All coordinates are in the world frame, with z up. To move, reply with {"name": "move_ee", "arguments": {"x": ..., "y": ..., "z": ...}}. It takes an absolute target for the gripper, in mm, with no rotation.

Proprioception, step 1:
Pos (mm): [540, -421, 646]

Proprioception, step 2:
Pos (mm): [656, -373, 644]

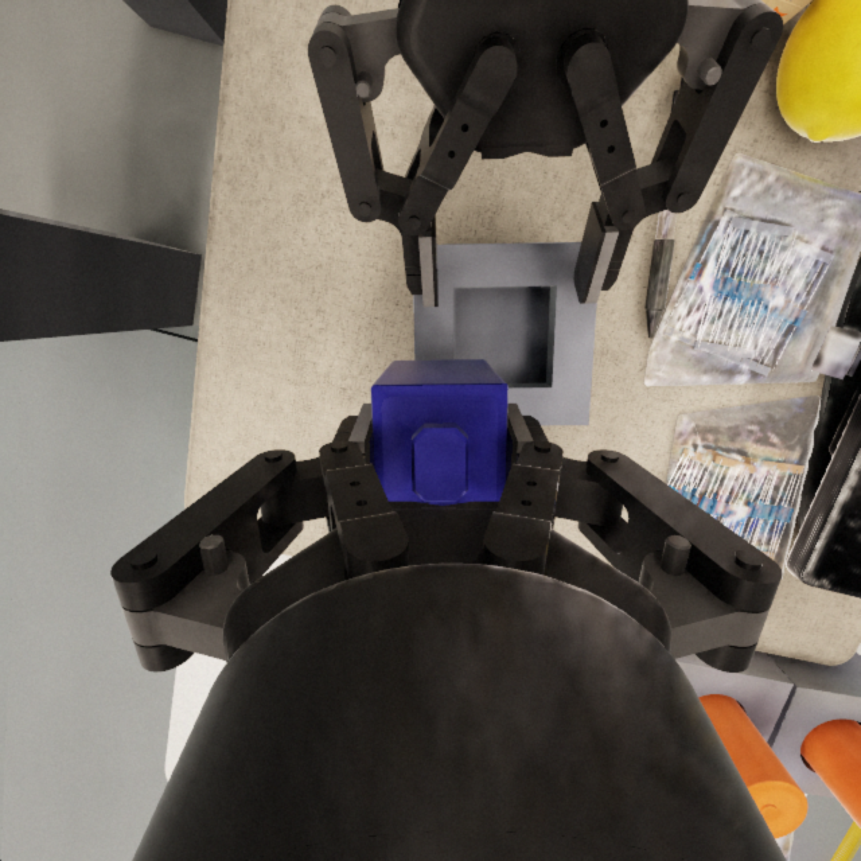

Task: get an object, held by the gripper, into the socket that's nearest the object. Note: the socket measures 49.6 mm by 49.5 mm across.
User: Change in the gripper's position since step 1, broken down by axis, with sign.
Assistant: [116, 48, -2]

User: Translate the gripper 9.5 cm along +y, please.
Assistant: {"name": "move_ee", "arguments": {"x": 656, "y": -278, "z": 644}}
